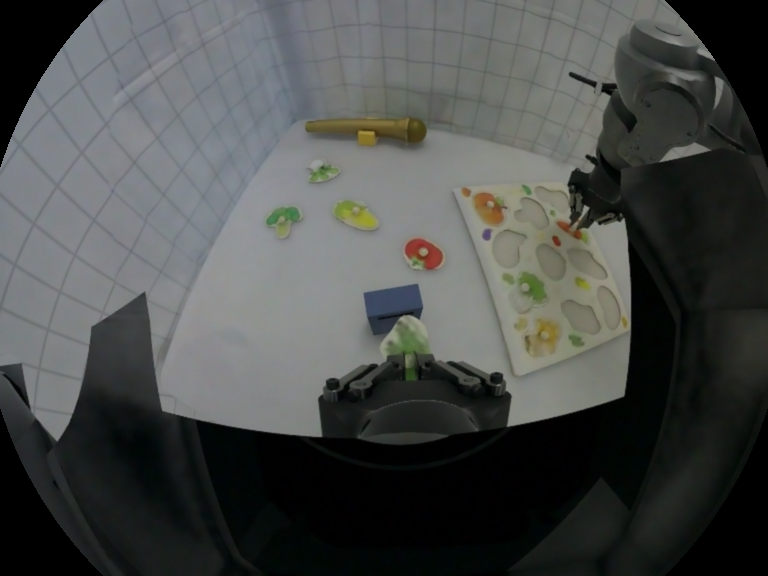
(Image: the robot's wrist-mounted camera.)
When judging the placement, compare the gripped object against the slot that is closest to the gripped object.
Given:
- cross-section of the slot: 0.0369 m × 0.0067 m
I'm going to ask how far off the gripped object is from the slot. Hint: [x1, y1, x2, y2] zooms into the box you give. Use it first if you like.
[330, 280, 480, 430]
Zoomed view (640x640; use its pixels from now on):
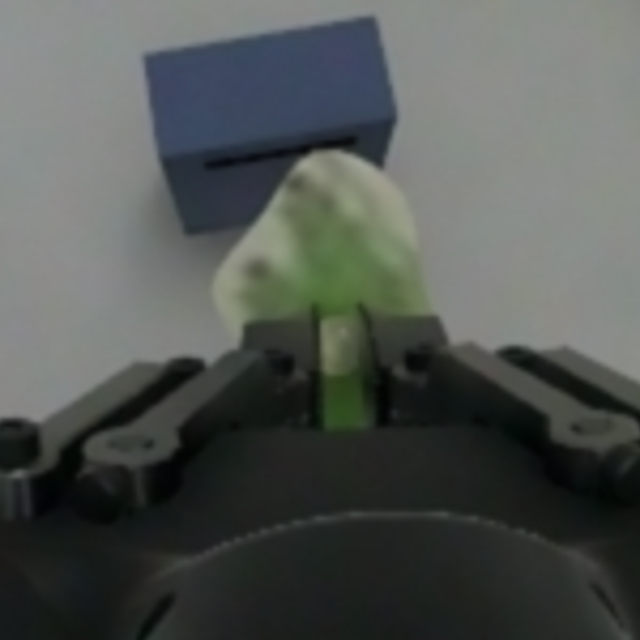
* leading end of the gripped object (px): (326, 151)
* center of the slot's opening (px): (281, 153)
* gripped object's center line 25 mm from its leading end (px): (336, 270)
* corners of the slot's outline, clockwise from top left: (204, 162), (359, 135), (357, 144), (206, 170)
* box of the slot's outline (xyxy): [204, 135, 359, 170]
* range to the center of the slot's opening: 28.0 cm
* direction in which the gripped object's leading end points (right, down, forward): [-0.08, -0.98, 0.20]
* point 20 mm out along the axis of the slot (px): (296, 234)
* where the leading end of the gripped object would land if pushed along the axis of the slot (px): (317, 104)
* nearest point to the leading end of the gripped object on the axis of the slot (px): (289, 195)
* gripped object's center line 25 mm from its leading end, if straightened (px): (349, 266)
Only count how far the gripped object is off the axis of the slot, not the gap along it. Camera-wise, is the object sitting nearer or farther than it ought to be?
nearer
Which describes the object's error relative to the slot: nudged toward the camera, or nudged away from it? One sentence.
It's nudged toward the camera.
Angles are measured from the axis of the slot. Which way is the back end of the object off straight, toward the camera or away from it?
Away from the camera, by 11°.
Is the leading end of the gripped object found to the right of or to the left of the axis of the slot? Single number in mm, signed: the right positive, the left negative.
+10
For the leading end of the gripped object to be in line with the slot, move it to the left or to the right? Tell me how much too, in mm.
left, 10 mm
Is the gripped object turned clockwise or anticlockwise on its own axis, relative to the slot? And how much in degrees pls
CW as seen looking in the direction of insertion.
anticlockwise, 11 degrees
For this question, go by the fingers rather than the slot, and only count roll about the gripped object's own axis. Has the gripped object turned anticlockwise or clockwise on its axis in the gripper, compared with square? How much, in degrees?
anticlockwise, 8 degrees
